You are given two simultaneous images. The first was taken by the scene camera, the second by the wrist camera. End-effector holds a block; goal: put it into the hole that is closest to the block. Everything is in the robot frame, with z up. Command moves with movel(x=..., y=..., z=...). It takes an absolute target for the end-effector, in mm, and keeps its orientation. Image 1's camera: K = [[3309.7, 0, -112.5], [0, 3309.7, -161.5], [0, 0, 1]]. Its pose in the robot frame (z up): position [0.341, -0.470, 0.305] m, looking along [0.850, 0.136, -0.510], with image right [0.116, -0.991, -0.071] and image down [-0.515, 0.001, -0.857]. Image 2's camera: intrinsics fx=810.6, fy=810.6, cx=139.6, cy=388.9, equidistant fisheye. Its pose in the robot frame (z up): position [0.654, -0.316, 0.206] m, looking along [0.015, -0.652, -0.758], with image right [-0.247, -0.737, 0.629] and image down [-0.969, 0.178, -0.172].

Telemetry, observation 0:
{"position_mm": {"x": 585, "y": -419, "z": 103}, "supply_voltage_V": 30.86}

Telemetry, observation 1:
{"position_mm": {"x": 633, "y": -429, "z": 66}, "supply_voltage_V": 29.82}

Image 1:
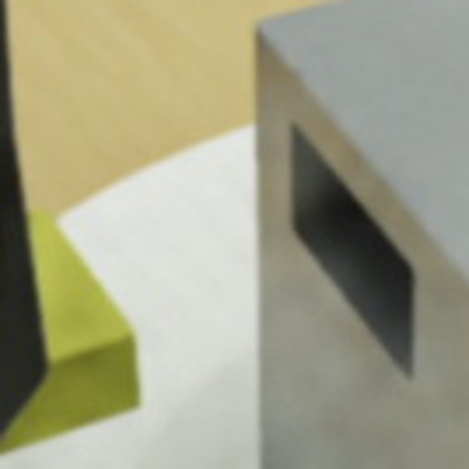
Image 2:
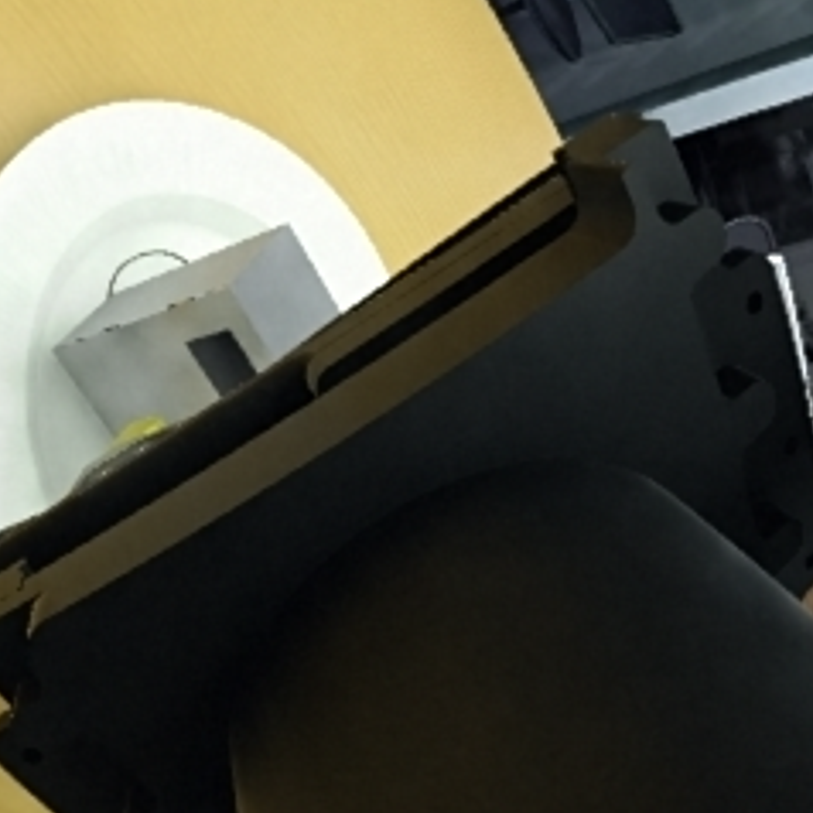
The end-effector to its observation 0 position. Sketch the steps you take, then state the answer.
Now at {"x": 633, "y": -429, "z": 66}
Move by {"x": -48, "y": 10, "z": 37}
x: 633 - 48 = 585
y: -429 + 10 = -419
z: 66 + 37 = 103
Final answer: movel(x=585, y=-419, z=103)

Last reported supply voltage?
29.82 V
